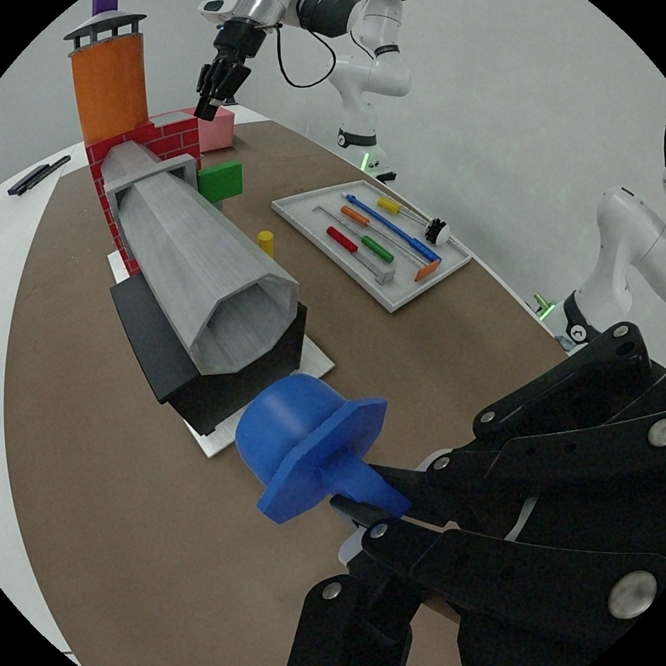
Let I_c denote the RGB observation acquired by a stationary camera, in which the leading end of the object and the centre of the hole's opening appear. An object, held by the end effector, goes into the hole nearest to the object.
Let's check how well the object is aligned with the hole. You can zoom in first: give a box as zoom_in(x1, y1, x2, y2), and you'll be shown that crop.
zoom_in(100, 220, 450, 570)
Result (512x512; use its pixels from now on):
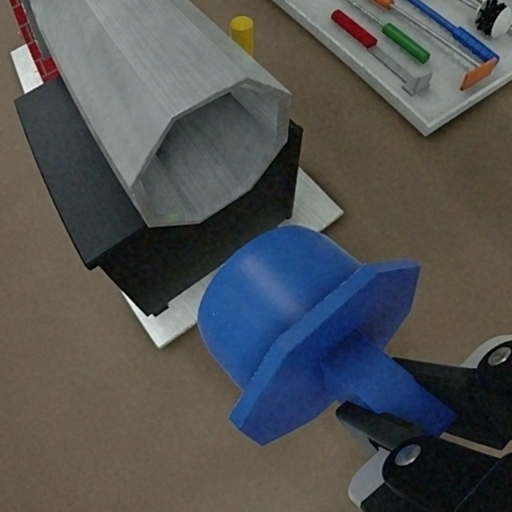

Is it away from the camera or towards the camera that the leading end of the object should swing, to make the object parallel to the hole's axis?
Towards

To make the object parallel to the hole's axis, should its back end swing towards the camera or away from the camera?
Away

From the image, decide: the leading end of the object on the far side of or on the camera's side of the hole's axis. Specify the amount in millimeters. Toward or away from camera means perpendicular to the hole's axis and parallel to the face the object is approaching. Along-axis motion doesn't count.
Far side, 9 mm
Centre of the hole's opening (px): (218, 160)
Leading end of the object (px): (261, 287)
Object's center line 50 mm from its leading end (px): (388, 405)
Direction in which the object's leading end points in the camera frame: [-0.70, -0.47, 0.53]

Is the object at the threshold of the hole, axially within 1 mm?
No
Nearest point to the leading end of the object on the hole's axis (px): (295, 248)
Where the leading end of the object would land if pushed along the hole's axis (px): (192, 201)
